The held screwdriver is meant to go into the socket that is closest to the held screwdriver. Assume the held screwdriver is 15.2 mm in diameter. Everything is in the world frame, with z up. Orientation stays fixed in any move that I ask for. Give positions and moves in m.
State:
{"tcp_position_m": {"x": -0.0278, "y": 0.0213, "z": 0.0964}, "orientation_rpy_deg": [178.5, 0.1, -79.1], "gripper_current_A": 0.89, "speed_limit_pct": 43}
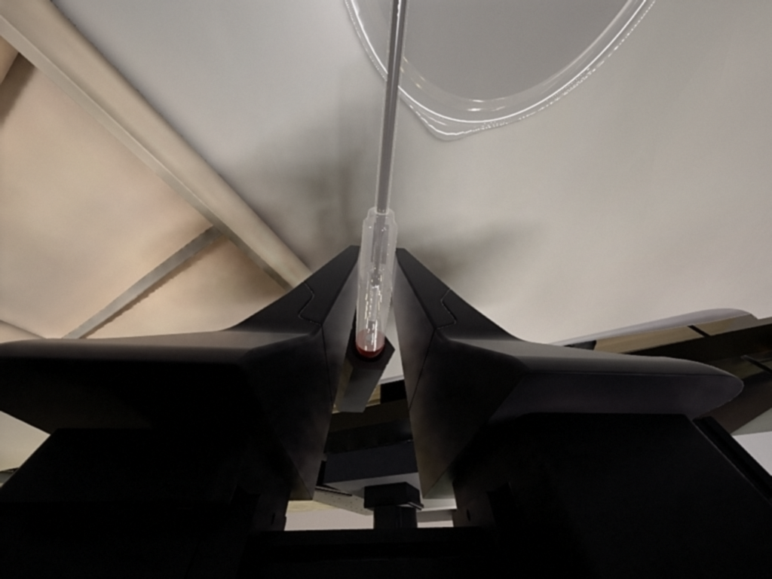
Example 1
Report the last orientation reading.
[178.5, 0.1, -79.1]
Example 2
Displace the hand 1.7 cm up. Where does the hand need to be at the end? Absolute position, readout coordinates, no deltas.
{"x": -0.0278, "y": 0.0213, "z": 0.1134}
